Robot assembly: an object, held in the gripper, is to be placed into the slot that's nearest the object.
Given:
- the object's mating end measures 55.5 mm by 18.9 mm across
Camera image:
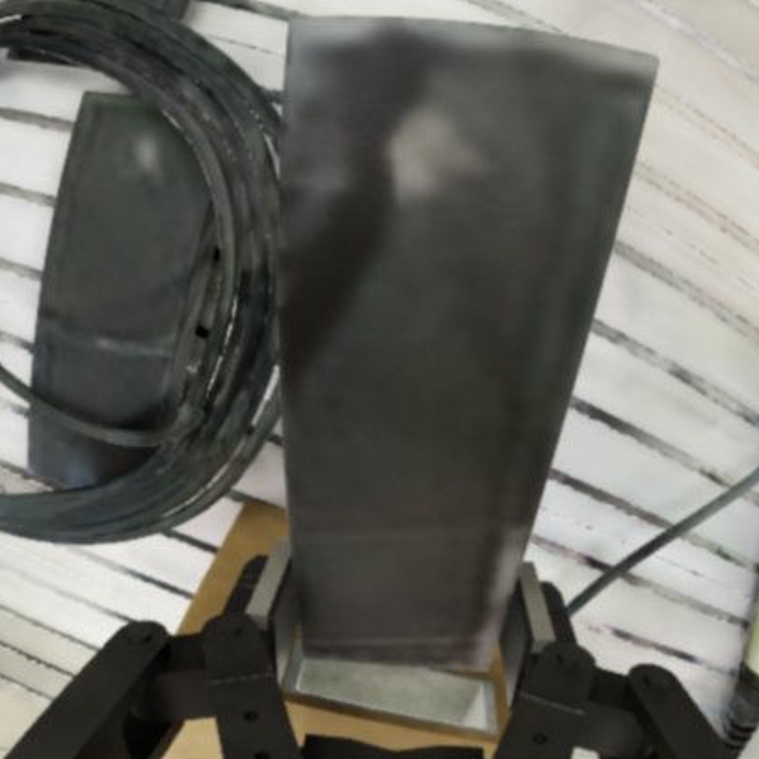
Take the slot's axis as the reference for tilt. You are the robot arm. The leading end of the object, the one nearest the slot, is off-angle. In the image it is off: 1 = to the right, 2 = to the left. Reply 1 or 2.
1

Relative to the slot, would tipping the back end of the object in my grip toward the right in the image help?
Yes

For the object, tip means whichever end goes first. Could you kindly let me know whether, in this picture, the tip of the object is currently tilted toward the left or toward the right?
The tip is tilted toward the right.

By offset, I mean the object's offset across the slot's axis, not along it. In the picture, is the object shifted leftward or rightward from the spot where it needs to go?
It's shifted leftward.

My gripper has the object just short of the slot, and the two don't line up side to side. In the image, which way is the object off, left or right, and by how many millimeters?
Left, 3.8 mm

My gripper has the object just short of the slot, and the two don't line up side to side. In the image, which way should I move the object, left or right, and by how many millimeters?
Right, 3.8 mm

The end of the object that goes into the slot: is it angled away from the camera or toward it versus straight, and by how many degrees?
Away from the camera, 17°

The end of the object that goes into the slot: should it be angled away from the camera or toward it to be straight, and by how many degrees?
Toward the camera, 17°

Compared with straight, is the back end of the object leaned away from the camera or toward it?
Toward the camera

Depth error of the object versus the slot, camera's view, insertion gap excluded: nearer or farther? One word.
farther

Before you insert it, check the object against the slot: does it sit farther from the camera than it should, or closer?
Farther
